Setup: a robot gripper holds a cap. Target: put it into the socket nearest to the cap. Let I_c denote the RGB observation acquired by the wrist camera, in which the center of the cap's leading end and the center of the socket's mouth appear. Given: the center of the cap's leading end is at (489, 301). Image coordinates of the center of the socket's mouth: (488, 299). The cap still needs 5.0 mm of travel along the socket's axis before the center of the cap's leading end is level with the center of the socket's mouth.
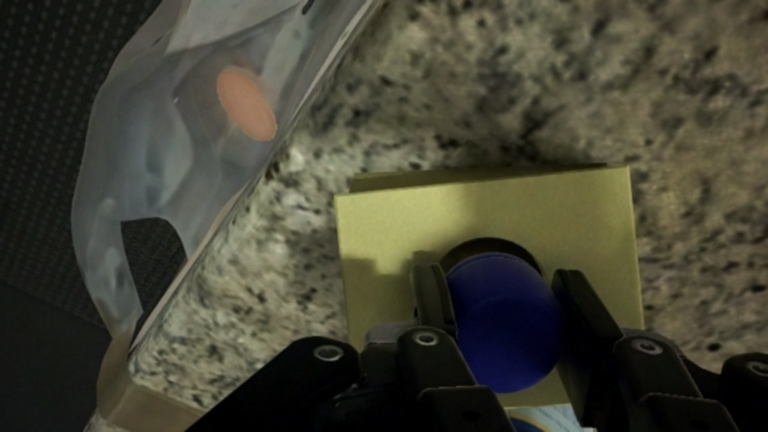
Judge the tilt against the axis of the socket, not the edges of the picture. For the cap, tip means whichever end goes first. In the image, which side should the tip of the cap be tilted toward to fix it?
Right

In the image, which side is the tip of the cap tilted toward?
Left

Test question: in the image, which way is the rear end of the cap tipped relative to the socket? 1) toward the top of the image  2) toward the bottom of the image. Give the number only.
2

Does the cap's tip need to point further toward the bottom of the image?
Yes
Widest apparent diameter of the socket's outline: 126 px
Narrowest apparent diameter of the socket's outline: 123 px
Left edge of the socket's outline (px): (426, 298)
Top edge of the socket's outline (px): (488, 237)
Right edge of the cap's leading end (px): (543, 299)
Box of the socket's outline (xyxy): [426, 237, 552, 361]
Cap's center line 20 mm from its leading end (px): (503, 338)
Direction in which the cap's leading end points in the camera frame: [-0.02, -0.31, 0.95]
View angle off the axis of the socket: 9°
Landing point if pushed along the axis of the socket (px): (488, 298)
